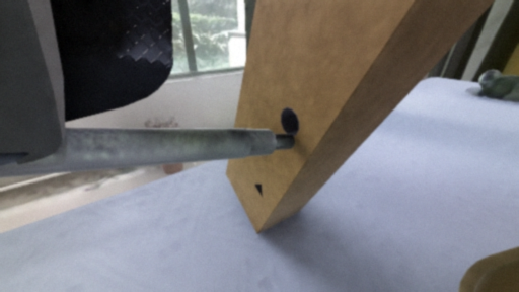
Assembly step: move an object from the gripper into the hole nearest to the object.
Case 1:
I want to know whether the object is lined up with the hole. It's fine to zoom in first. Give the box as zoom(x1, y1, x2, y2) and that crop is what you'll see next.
zoom(210, 80, 330, 200)
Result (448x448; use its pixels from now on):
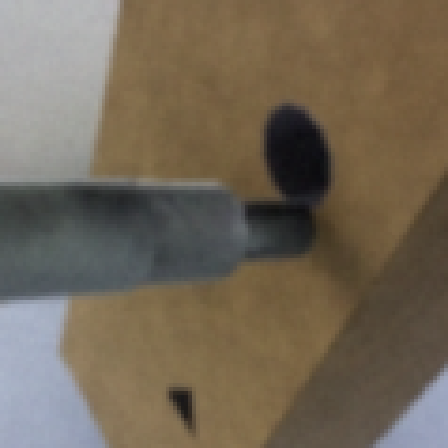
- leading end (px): [295, 229]
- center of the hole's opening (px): [295, 157]
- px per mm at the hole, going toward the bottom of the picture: 10.0
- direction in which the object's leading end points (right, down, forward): [0.80, -0.03, 0.60]
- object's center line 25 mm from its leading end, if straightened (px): [72, 307]
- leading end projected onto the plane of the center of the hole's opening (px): [306, 225]
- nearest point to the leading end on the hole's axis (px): [284, 161]

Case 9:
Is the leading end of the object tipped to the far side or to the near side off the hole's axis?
far side

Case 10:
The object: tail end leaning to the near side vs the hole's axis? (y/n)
yes

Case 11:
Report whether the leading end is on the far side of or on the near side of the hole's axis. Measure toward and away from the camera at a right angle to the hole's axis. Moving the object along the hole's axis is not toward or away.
far side

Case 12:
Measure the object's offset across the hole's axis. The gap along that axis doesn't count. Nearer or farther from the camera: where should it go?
nearer

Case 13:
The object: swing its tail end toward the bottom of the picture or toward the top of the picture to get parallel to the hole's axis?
down

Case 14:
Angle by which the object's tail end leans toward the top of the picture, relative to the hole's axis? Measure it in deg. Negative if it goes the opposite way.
13
